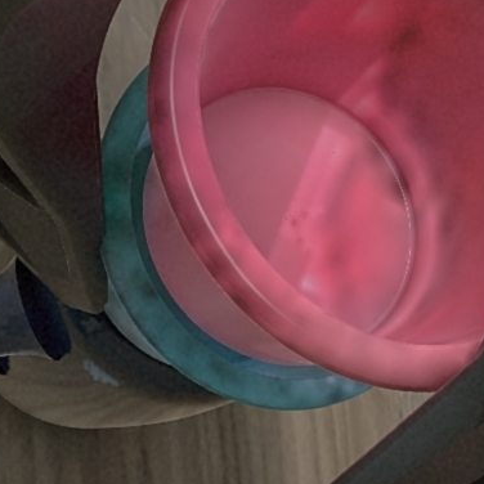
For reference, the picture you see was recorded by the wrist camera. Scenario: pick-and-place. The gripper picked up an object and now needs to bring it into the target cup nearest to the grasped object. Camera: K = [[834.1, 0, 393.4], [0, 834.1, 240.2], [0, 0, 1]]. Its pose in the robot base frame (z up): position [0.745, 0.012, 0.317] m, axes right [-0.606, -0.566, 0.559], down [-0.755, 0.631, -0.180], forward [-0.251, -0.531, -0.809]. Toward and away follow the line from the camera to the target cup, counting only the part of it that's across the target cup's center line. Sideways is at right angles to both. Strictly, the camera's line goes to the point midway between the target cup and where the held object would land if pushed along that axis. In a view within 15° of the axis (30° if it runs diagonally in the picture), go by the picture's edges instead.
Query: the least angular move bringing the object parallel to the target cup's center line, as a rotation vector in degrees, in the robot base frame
[1, -7, 0]
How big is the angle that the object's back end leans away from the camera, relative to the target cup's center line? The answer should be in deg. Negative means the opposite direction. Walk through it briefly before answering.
Leading end at (289, 220)
30 mm back along its center line: (364, 165)
If it were straight, that would be at (379, 181)
The difference has a component of 6.9 px nearer to the camera
At about 5.31 px/mm, that's 6.9 / 5.31 = 1.3 mm
Its back end leans asin(1.3 / 30) = 2° that way, so its leading end points further from the camera
Answer: -2
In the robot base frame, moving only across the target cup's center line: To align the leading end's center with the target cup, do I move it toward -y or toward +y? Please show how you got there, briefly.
Move toward the bottom of the picture ≈ -1.2 mm, along [-0.95, 0.31, 0.00]
Move further from the camera ≈ 6.8 mm, along [-0.31, -0.95, 0.00]
y: -1.2 × 0.31 + 6.8 × -0.95 = -6.8 mm
Answer: -y
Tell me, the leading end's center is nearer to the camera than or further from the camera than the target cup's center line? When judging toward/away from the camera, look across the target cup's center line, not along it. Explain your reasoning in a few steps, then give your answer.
Leading end at (289, 220), target cup at (299, 209)
Gap along the axis ≈ 6.5 mm
Pushed straight in, it lands at (273, 227)
Its miss has a component of 31.4 px nearer to the camera
Scale that way ≈ 4.59 px/mm
Offset = 31.4 / 4.59 = 6.8 mm
Answer: Nearer
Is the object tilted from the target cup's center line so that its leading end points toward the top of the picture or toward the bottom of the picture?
Down
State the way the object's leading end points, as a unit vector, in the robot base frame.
[-0.11, -0.01, -0.99]
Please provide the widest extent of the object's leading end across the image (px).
294
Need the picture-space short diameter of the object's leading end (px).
259
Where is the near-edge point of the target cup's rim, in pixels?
(148, 275)
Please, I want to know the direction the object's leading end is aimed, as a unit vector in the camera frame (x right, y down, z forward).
[-0.48, 0.26, 0.84]
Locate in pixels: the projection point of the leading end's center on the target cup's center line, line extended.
(316, 201)
